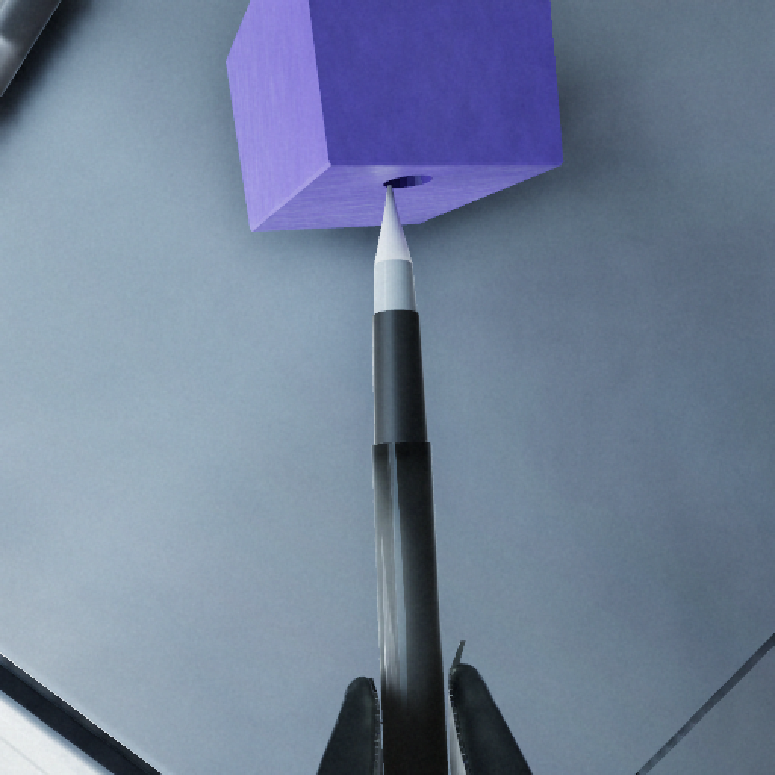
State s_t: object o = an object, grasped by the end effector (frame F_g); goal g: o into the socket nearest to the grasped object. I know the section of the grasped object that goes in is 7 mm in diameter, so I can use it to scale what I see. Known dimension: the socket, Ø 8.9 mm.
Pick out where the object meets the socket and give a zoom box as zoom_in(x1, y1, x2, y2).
zoom_in(310, 150, 490, 330)
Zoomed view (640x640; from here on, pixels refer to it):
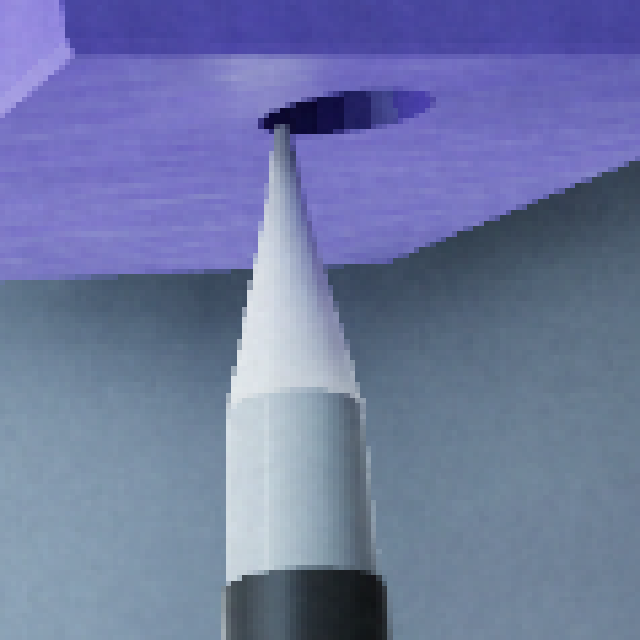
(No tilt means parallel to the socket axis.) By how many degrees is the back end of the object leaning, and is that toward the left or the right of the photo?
4°, toward the left.
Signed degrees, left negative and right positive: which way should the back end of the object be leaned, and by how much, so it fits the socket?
+4°
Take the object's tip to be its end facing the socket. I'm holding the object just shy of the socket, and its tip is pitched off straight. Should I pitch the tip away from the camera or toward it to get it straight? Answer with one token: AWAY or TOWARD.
TOWARD
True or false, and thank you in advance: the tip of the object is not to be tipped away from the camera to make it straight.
True
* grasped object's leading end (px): (282, 129)
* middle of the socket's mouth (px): (346, 113)
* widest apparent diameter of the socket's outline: 178 px
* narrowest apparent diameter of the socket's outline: 40 px
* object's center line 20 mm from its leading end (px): (299, 511)
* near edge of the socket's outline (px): (345, 92)
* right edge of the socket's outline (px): (436, 101)
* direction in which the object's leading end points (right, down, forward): [-0.04, -0.99, 0.16]
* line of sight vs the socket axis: 78 degrees
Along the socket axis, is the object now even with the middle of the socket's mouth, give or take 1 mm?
yes
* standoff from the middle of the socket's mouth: 0.3 mm
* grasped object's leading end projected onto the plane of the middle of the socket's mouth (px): (281, 122)
